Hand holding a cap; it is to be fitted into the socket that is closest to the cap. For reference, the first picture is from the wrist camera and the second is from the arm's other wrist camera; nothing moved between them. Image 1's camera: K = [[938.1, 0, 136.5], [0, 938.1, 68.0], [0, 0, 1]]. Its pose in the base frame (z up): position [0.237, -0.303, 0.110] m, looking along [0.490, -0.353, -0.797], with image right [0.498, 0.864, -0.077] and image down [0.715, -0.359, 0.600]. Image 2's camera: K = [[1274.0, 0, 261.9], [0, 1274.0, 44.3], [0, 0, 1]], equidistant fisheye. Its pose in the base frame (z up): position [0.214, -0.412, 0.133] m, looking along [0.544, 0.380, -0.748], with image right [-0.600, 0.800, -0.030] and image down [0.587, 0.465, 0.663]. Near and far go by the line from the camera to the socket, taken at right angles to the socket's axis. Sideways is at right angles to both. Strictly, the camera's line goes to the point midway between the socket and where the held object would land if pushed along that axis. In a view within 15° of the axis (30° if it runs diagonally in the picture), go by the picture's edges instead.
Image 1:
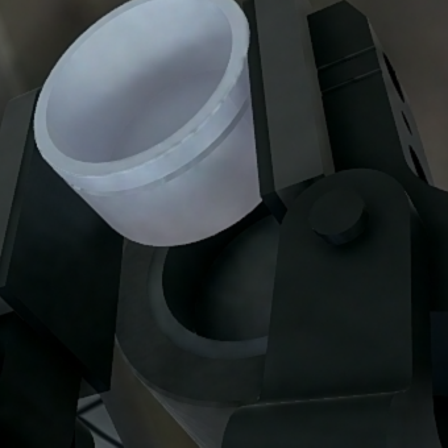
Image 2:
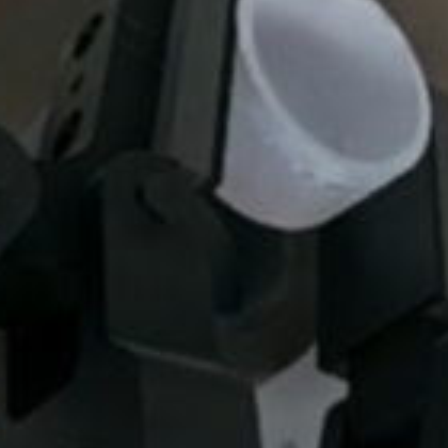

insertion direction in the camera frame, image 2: [-0.60, 0.59, 0.54]
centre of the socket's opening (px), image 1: (260, 243)
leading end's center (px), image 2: (259, 126)
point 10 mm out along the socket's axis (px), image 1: (228, 197)
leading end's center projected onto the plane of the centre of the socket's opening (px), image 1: (251, 229)
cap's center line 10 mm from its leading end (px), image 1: (161, 107)
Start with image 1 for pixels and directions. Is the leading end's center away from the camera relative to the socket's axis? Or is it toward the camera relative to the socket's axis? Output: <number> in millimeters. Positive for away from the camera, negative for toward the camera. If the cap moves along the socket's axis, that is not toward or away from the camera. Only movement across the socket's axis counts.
+3.5
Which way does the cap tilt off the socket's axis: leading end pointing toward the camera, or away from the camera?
away
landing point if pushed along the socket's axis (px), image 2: (187, 192)
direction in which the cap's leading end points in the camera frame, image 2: [-0.60, 0.49, 0.63]
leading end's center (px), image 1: (197, 152)
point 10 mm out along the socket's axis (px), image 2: (237, 175)
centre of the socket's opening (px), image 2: (194, 213)
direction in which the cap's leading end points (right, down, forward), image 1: [0.50, 0.63, 0.59]
